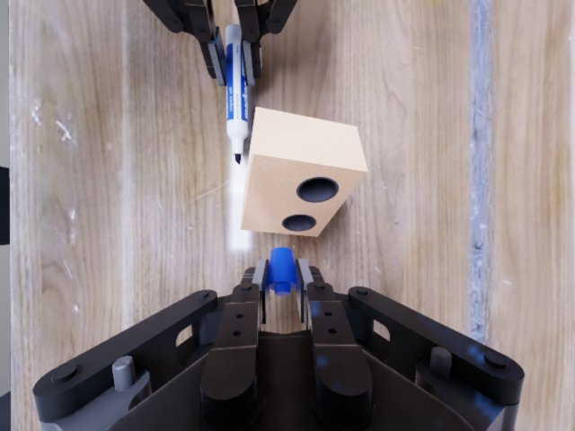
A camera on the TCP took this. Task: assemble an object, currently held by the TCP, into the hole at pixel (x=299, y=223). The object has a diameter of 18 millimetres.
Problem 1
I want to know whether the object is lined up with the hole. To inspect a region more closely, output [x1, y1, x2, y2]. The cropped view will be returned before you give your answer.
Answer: [210, 190, 340, 320]
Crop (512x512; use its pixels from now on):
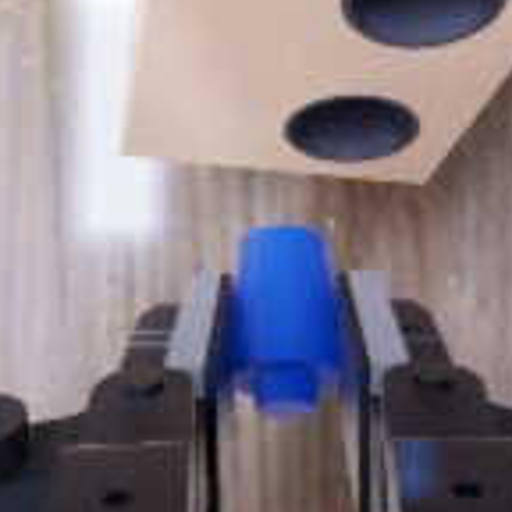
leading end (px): [283, 244]
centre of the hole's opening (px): [351, 130]
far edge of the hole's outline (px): [350, 158]
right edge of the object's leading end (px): [328, 243]
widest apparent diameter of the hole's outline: 120 px
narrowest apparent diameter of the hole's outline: 59 px
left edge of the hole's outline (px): [291, 132]
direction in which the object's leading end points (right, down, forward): [-0.03, -0.82, 0.58]
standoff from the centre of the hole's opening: 19 mm
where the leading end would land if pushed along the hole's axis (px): [282, 148]
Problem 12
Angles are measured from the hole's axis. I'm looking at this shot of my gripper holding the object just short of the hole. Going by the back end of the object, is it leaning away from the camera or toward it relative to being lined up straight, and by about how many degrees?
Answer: Toward the camera, 4°
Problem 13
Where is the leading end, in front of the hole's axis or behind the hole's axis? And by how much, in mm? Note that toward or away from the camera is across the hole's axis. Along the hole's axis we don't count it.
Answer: behind, 6 mm
